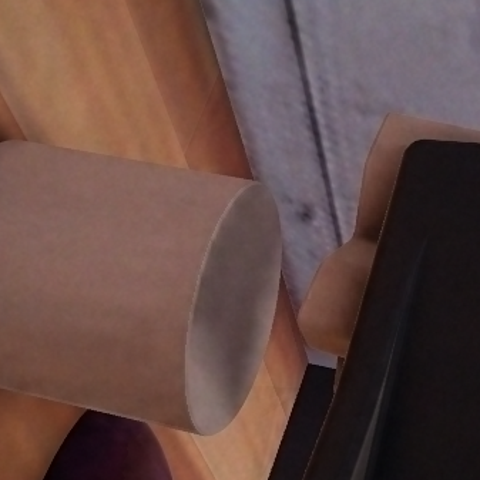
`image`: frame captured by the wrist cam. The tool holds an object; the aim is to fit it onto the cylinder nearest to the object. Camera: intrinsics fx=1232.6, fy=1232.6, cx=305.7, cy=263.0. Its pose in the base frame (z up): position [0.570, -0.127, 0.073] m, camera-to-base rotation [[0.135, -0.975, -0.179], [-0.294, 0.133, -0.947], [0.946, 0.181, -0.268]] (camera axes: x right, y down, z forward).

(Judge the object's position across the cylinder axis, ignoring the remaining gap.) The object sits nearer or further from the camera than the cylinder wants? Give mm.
Nearer, 2.0 mm.
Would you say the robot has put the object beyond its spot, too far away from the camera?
No
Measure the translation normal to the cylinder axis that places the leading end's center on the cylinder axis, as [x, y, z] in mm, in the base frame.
[-7.2, -0.6, 0.0]
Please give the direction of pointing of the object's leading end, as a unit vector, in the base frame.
[0.05, -0.11, -0.99]
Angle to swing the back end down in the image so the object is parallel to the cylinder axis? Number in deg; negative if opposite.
-4
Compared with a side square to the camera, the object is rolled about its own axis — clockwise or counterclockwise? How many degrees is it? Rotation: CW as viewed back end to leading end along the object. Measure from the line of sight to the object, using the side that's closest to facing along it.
Clockwise, 24 degrees
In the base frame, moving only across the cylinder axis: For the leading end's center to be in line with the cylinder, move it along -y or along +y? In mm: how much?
-y, 0.6 mm
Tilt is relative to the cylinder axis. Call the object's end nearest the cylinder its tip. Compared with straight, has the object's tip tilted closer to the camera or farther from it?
Farther from the camera.
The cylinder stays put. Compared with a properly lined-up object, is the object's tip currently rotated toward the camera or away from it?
The tip is rotated 6° away from the camera.
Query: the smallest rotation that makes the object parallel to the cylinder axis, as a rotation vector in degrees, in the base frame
[7, 3, 0]
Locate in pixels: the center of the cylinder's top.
(239, 309)
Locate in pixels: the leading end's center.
(364, 268)
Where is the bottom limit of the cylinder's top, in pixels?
(213, 438)
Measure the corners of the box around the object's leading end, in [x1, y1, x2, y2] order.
[292, 105, 422, 417]
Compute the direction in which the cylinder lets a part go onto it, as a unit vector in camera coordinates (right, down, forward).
[-0.95, -0.18, 0.27]
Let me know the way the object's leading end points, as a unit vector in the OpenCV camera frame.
[-0.90, -0.24, 0.37]
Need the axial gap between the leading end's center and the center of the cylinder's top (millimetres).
13.3 mm
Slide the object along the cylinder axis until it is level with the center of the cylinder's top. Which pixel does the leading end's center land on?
(246, 245)
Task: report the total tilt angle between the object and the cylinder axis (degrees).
7 degrees
